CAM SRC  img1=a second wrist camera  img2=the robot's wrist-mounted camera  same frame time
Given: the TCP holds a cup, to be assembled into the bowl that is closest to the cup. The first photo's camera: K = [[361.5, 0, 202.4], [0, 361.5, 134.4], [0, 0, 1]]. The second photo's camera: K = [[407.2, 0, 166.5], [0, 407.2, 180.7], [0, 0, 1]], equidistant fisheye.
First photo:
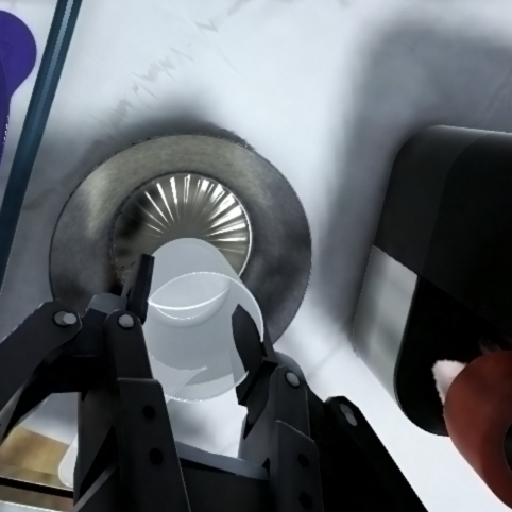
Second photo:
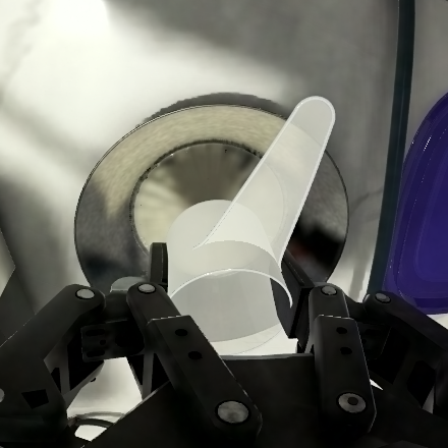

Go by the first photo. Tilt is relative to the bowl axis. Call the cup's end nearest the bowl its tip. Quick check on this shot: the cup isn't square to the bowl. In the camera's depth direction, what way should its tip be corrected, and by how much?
Toward the camera, 4°
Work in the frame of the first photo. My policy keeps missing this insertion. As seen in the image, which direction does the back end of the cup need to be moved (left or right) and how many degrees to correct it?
Left, 2 degrees
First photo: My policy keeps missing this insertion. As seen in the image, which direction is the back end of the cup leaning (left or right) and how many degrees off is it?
Right, 2 degrees
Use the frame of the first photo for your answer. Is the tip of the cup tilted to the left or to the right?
The tip is tilted to the left.
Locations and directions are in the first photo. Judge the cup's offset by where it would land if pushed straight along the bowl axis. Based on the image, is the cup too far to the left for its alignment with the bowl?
Yes
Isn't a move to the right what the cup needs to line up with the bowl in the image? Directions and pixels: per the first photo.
Yes
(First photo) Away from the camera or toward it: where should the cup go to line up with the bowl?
Toward it
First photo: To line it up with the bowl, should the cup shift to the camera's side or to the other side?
the camera's side
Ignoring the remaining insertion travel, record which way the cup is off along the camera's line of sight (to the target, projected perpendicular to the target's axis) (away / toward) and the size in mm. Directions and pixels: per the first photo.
Away, 6.0 mm
